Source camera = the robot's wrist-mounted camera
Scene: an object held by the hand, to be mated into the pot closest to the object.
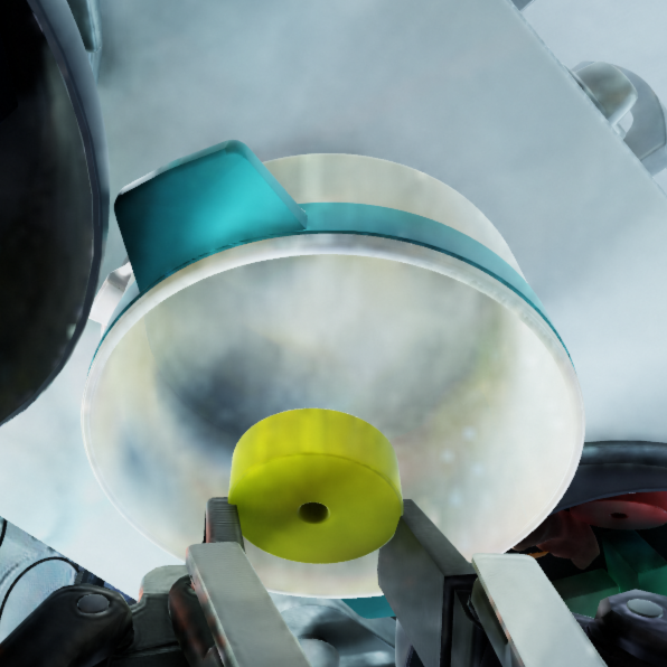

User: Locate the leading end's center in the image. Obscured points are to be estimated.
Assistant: (313, 466)
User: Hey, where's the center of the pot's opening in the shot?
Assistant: (317, 457)
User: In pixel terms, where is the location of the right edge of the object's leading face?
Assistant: (397, 467)
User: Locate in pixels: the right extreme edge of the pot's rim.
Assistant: (570, 461)
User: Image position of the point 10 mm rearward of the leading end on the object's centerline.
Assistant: (313, 500)
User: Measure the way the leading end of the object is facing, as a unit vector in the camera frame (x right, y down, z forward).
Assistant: [0.15, -0.62, 0.77]
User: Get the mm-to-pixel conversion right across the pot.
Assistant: 4.0
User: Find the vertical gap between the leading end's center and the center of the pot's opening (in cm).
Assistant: 1.6 cm
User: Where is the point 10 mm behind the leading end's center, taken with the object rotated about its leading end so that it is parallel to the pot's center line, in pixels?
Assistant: (313, 500)
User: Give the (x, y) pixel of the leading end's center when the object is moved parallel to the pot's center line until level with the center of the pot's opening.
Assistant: (312, 419)
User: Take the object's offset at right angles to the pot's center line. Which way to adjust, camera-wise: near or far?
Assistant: Far.
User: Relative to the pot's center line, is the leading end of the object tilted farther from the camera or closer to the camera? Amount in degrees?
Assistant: closer, 1°
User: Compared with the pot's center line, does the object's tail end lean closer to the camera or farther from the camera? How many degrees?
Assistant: farther, 1°
